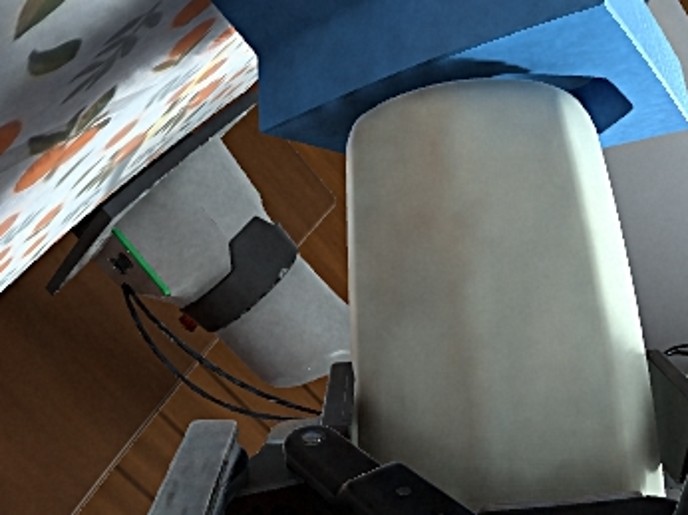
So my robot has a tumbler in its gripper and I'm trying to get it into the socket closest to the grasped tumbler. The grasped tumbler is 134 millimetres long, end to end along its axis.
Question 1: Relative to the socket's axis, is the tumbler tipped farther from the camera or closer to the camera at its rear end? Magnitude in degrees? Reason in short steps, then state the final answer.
If it were straight, the tumbler would be seen about 70° from end-on
It's seen about 70° from end-on
Its rear end leans 70 - 70 = 0°
Answer: 0°

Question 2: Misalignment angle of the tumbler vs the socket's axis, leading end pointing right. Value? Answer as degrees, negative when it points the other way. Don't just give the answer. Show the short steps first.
Leading end at (465, 122)
50 mm back along its center line: (488, 302)
If it were straight, that would be at (486, 302)
The difference has a component of 1.6 px right
At about 3.78 px/mm, that's 1.6 / 3.78 = 0.4 mm
Its rear end leans asin(0.4 / 50) = 0° that way
Answer: 0

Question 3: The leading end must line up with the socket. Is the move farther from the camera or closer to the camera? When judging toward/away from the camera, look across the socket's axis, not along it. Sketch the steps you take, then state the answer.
Leading end at (465, 122), socket at (513, 122)
Gap along the axis ≈ 2.6 mm
Pushed straight in, it lands at (464, 113)
Its miss has a component of 15.2 px closer to the camera
Scale that way ≈ 1.17 px/mm
Offset = 15.2 / 1.17 = 13.0 mm
Answer: Farther

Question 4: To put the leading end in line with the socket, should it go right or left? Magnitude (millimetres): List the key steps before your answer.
Leading end at (465, 122), socket at (513, 122)
Gap along the axis ≈ 2.6 mm
Pushed straight in, it lands at (464, 113)
Its miss has a component of 47.0 px left
Scale that way ≈ 3.47 px/mm
Offset = 47.0 / 3.47 = 13.5 mm
Answer: 13.5 mm right

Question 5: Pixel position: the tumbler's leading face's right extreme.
(580, 108)

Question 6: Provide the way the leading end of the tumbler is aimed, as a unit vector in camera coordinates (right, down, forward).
[-0.10, -0.99, 0.07]
